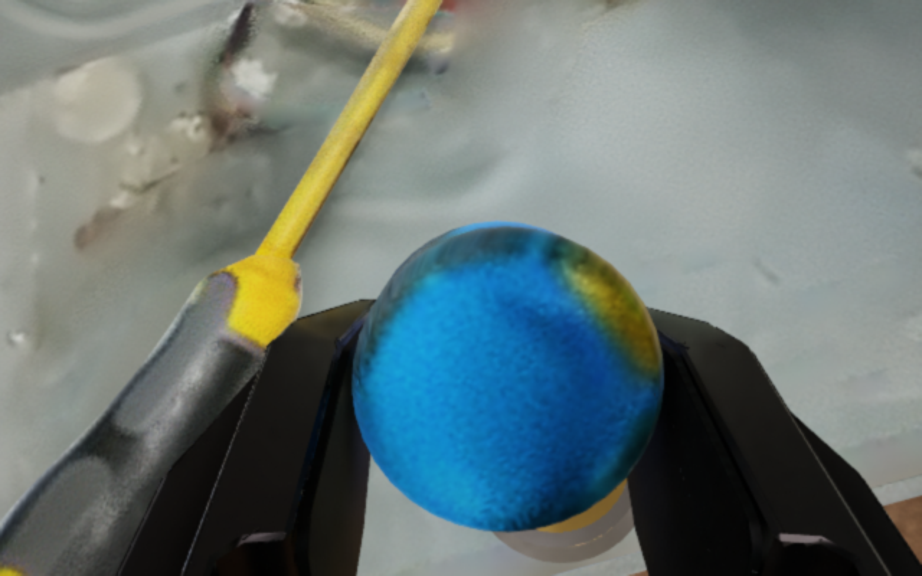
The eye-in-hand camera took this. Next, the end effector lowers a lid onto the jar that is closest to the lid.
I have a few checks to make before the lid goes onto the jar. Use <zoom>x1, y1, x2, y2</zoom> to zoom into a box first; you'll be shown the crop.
<zoom>180, 16, 740, 576</zoom>
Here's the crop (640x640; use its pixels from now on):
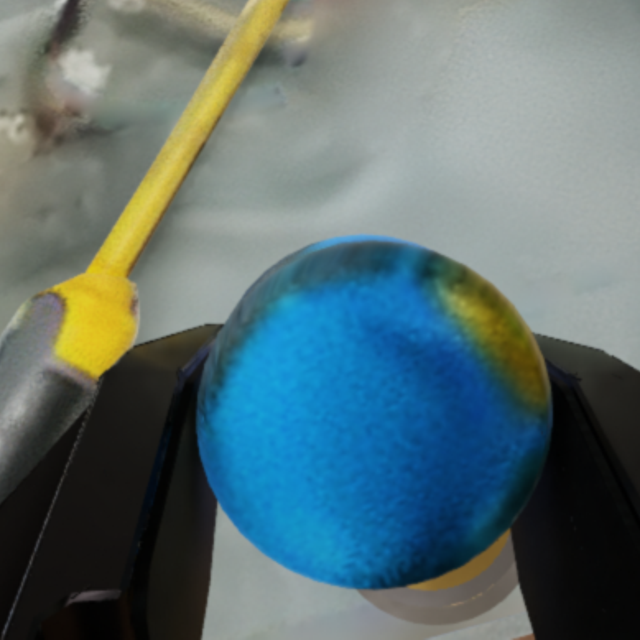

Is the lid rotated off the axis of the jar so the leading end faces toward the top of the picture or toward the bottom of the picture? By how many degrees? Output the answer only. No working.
up, 28 deg

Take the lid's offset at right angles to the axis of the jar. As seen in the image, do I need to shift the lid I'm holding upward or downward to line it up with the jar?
downward

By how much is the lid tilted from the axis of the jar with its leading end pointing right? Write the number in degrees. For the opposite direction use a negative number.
-9

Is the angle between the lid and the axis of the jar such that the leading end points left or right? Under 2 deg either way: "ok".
left
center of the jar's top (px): x=425, y=497
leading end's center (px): x=362, y=381
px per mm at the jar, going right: 7.7

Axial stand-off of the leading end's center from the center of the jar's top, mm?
Can't tell exactly when looking along the axis: probably 15 to 27 mm. A side view would settle it.
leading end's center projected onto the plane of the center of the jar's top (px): x=380, y=420
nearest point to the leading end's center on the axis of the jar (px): x=416, y=473
